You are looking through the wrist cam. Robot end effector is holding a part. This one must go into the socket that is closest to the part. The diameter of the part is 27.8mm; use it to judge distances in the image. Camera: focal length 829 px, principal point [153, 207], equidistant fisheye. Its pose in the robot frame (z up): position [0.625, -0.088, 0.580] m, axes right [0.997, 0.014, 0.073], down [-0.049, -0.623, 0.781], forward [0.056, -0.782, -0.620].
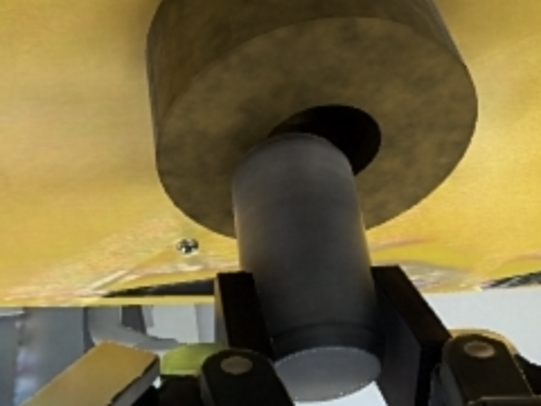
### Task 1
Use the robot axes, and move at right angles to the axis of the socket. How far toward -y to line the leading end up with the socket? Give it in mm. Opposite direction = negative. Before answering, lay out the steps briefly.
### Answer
Move to the right ≈ 8.3 mm, along [0.95, 0.31, 0.00]
Move further from the camera ≈ -1.2 mm, along [0.31, -0.95, 0.00]
y: 8.3 × 0.31 + -1.2 × -0.95 = 3.7 mm
Final answer: -3.7
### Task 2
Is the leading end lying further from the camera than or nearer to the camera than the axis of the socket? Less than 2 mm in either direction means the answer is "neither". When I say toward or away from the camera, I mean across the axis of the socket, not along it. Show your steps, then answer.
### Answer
Leading end at [289, 168], socket at [321, 149]
Gap along the axis ≈ 2.2 mm
Pushed straight in, it lands at [288, 161]
Its miss has a component of 3.5 px further from the camera
Scale that way ≈ 2.78 px/mm
Offset = 3.5 / 2.78 = 1.3 mm
Final answer: neither
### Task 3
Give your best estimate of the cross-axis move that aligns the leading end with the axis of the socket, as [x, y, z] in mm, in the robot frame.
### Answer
[7.5, 3.8, 0.0]
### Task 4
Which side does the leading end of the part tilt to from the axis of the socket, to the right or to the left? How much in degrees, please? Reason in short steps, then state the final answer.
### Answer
Leading end at [289, 168]
50 mm back along its center line: [318, 359]
If it were straight, that would be at [332, 360]
The difference has a component of 12.7 px to the left
At about 5.08 px/mm, that's 12.7 / 5.08 = 2.5 mm
Its back end leans asin(2.5 / 50) = 3° that way, so its leading end points to the right
Final answer: right, 3°
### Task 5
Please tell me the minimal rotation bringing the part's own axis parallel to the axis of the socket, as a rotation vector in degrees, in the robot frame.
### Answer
[1, 3, 0]
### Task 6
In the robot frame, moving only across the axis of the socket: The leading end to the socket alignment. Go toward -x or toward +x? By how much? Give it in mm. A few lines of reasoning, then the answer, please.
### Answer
Move to the right ≈ 8.3 mm, along [0.95, 0.31, 0.00]
Move further from the camera ≈ -1.2 mm, along [0.31, -0.95, 0.00]
x: 8.3 × 0.95 + -1.2 × 0.31 = 7.5 mm
Final answer: +x, 7.5 mm
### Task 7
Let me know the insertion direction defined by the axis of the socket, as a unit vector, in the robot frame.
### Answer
[0.00, 0.00, -1.00]
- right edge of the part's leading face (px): [342, 157]
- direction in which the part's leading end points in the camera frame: [-0.02, -0.77, 0.64]
